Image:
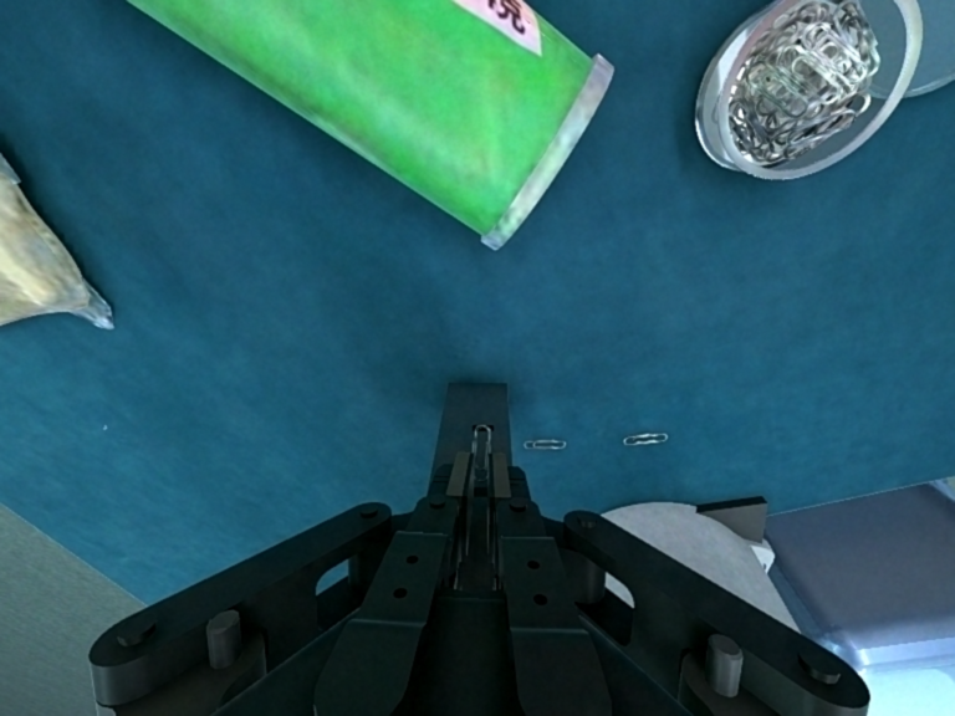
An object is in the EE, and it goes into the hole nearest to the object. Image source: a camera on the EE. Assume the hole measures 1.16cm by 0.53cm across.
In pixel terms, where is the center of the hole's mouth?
(480, 491)
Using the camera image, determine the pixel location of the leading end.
(481, 481)
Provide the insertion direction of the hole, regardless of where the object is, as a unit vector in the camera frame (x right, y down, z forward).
[0.00, 0.88, 0.48]
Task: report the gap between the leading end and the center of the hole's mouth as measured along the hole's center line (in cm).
0.41 cm
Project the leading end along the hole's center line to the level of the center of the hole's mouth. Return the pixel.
(480, 488)
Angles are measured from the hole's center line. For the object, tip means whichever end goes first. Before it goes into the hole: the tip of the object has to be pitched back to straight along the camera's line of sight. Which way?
Away from the lens
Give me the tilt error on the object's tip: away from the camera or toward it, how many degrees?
Toward the camera, 6°
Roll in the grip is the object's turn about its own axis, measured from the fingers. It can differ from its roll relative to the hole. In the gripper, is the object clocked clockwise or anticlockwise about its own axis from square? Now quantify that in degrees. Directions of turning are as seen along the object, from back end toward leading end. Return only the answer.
Clockwise, 6°
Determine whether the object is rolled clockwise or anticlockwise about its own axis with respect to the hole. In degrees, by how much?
Clockwise, 7°
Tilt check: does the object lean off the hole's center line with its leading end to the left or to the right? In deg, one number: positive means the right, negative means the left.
-1
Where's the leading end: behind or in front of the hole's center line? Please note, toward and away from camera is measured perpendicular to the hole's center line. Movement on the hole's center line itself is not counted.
Behind
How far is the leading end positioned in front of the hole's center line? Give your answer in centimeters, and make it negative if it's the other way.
-0.16
